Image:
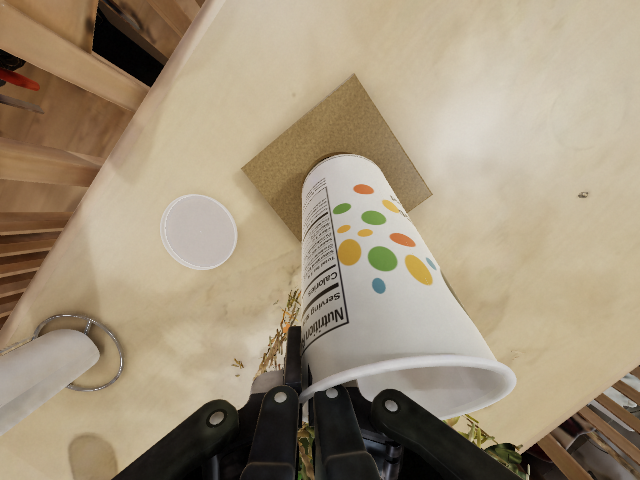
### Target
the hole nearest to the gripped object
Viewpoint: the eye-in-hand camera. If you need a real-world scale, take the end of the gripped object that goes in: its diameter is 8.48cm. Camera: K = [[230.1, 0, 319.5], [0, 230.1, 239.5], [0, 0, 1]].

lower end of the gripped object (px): (344, 196)
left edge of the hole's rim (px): (299, 194)
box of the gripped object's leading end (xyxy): [301, 154, 386, 229]
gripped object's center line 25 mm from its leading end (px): (348, 210)
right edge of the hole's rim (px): (381, 194)
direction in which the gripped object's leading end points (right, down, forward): [-0.05, -0.65, 0.76]
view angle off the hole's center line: 5.3°
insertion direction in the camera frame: [0.00, -0.21, 0.98]

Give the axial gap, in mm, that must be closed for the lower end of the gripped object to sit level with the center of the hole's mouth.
Unclear when looking along the axis: about 15 to 42 mm. A side view would help.
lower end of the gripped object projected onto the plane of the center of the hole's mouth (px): (341, 195)
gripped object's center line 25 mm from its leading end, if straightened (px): (347, 197)

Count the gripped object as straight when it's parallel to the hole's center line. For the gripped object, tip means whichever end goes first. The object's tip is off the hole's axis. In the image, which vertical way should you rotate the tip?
Down

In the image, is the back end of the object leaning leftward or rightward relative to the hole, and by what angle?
Rightward, 3.0°

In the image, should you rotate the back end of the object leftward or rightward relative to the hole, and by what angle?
Leftward, 3.0°
